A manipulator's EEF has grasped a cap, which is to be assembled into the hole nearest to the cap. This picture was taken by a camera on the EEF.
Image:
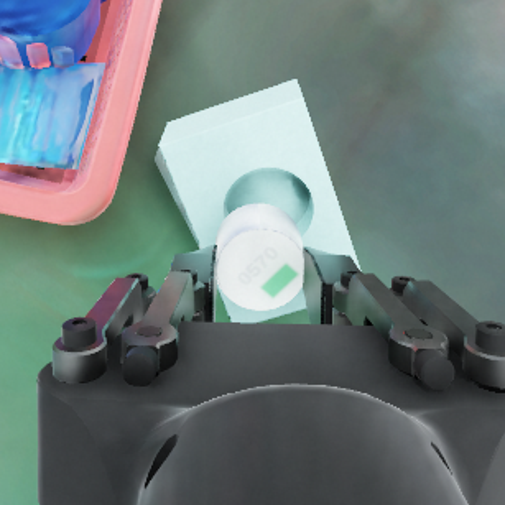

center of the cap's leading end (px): (258, 242)
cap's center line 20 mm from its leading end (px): (260, 267)
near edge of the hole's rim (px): (265, 167)
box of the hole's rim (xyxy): [223, 167, 313, 250]
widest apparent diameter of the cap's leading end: 86 px
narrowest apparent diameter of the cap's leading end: 78 px
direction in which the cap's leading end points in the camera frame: [0.02, -0.25, 0.97]
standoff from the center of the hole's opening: 7 mm
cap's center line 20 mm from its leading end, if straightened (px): (259, 270)
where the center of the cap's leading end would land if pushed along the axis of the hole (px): (257, 234)
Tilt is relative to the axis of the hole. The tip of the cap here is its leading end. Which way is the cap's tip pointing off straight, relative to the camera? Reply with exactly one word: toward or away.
away
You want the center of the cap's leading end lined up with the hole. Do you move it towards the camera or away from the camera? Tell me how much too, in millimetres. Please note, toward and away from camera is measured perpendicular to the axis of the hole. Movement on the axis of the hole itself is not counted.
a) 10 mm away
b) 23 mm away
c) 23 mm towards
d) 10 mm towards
d
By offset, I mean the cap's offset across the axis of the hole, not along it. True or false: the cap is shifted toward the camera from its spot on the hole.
False
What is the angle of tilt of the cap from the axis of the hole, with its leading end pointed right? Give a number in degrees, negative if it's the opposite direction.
-1
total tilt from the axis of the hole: 3 degrees
